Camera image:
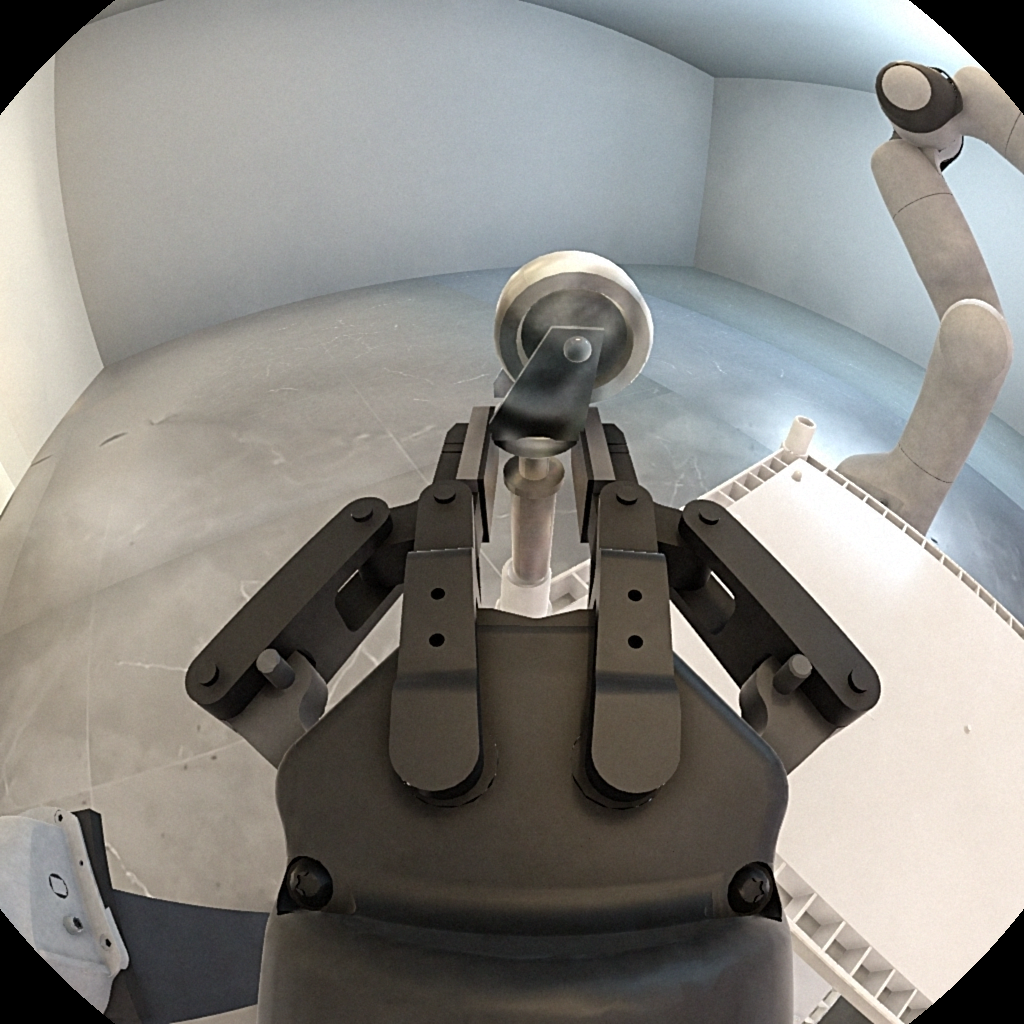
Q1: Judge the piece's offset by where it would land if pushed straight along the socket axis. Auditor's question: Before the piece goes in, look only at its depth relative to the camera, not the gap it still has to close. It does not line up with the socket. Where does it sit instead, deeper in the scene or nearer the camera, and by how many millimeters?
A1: Nearer the camera, 1.6 mm
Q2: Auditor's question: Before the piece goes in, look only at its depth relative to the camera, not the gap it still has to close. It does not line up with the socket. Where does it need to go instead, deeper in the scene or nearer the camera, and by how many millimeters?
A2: Deeper in the scene, 1.6 mm
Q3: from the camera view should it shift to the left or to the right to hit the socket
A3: to the left
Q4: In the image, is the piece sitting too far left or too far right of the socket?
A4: Right
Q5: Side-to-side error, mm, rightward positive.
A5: 1.6 mm
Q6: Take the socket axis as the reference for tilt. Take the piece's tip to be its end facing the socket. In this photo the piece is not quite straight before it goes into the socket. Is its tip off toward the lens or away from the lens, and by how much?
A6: Away from the lens, 7°
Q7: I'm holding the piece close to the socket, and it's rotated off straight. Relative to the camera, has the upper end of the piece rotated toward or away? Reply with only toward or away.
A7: toward
